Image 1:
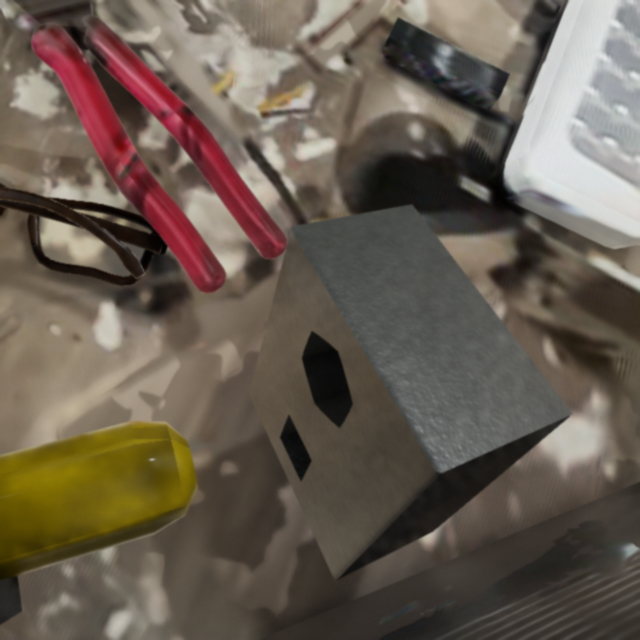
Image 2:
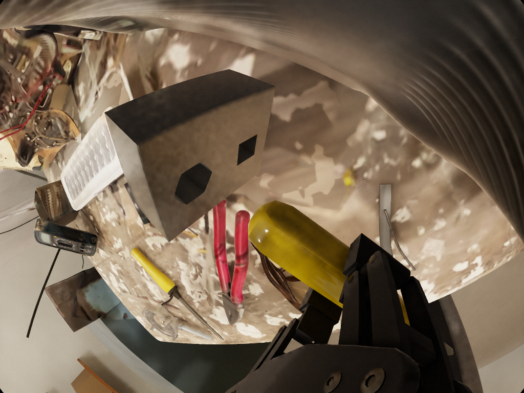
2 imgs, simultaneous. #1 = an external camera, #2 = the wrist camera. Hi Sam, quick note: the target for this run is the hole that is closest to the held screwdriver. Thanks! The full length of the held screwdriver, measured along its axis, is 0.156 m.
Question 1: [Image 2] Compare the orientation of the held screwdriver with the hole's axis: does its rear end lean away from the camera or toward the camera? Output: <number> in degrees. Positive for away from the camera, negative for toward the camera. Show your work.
If it were straight, the held screwdriver would be seen about 73° from end-on
It's seen about 81° from end-on
Its rear end leans 81 - 73 = 8° away from the camera, so its leading end points toward the camera
Answer: 8
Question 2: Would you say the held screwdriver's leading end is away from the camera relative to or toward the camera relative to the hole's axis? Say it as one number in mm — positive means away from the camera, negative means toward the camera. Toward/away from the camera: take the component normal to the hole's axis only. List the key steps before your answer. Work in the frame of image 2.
Image 2: leading end at x=256, y=214, hole at x=193, y=184
Image 1: leading end at x=192, y=464, hole at x=325, y=379
Let g be the gap along the axis, d the offset away from image 2's camera, and s the offset downward in image 2
s ≈ -7.2 mm
In image 2 it looks 30.2 mm out along the axis: 0.82 g + 0.57 d + 0.02 s = 30.2
In image 1 it looks 9.7 mm across the axis (down is positive): -0.57 d - 0.82 s = 9.7
Solving: g = 41.6 mm, d = -6.7 mm
Answer: -6.7
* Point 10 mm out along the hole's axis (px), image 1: x=293, y=389
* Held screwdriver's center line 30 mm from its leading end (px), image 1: x=60, y=499
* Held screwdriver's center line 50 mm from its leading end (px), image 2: x=344, y=278
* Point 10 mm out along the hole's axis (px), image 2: x=205, y=193
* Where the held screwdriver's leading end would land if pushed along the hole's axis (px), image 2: x=196, y=169
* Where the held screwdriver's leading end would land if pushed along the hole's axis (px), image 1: x=338, y=412
